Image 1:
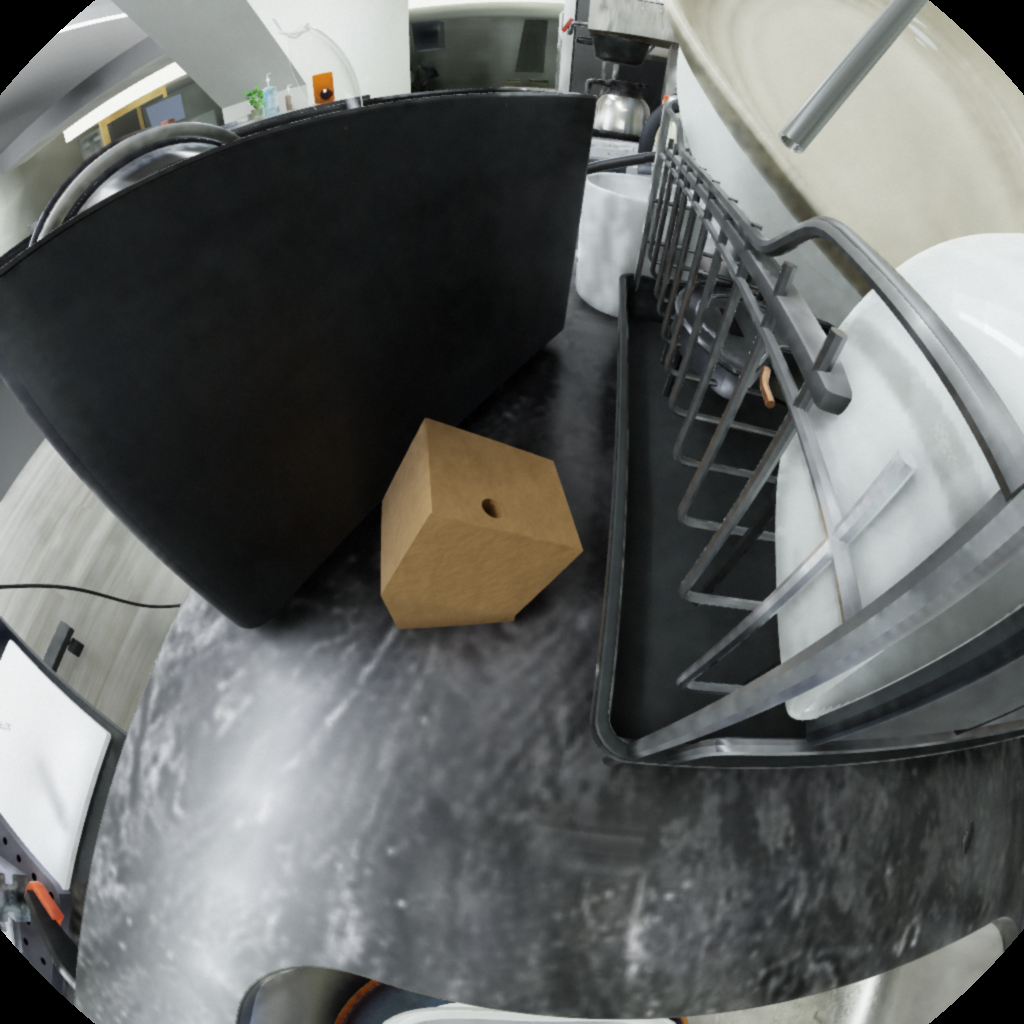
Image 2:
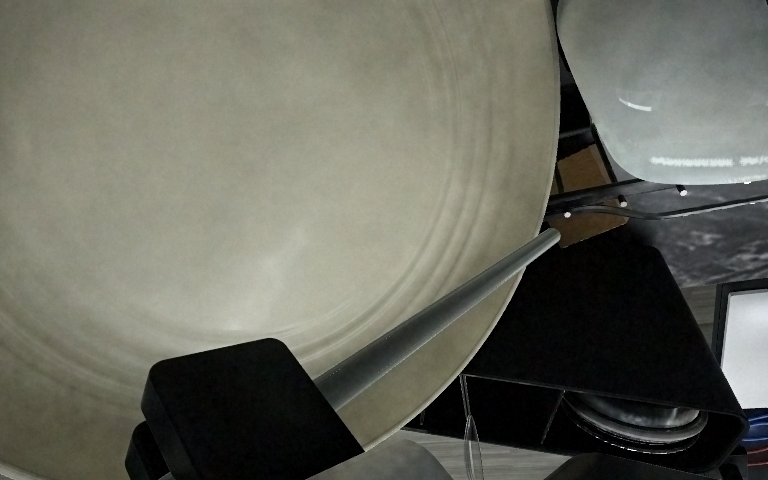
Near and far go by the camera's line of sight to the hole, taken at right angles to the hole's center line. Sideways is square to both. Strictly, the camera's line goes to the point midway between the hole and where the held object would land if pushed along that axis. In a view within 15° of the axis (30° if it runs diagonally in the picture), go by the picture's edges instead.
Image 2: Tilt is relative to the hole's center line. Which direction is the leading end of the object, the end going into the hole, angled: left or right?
right
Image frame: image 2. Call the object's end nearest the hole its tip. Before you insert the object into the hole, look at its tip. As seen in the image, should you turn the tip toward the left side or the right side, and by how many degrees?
The left side, 2 degrees
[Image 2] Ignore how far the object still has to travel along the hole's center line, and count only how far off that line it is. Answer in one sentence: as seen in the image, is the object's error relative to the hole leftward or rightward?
Its error is leftward.
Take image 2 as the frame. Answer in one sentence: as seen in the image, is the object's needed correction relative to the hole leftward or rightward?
Its needed correction is rightward.
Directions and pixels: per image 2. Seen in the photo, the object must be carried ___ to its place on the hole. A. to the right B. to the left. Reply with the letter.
A
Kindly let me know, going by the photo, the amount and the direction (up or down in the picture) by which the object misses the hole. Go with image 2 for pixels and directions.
Up, 2.1 mm
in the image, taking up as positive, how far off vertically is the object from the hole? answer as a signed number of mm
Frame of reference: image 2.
+2.1 mm
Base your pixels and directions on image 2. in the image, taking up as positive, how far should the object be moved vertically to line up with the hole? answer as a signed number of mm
-2.1 mm
